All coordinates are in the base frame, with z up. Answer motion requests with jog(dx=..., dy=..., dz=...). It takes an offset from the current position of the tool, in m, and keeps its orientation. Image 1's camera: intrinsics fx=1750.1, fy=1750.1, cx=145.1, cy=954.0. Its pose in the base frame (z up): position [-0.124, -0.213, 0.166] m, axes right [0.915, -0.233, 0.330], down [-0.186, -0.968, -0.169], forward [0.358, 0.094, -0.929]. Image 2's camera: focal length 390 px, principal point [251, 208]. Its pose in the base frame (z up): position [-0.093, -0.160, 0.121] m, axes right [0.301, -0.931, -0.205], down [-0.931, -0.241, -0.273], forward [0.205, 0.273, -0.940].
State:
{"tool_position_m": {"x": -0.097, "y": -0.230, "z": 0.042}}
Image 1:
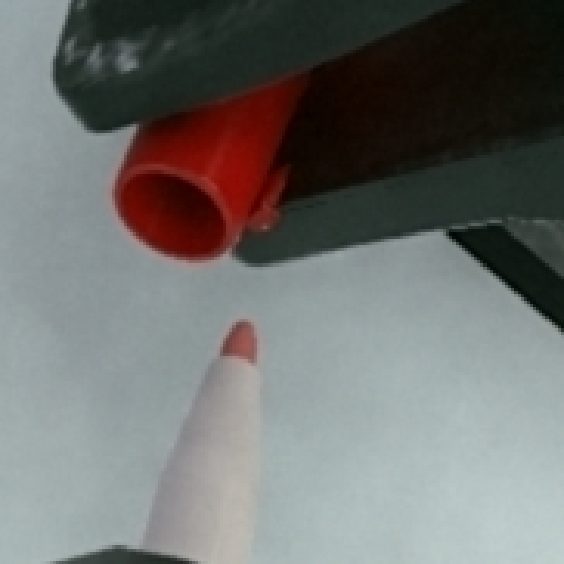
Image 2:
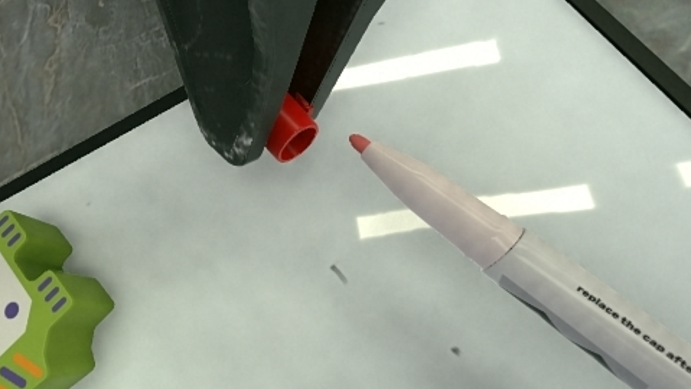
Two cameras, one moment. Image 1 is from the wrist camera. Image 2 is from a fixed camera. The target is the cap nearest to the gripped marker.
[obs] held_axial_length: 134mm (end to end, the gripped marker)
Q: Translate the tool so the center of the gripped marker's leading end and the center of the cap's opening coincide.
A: jog(dx=-0.004, dy=0.009, dz=0.000)
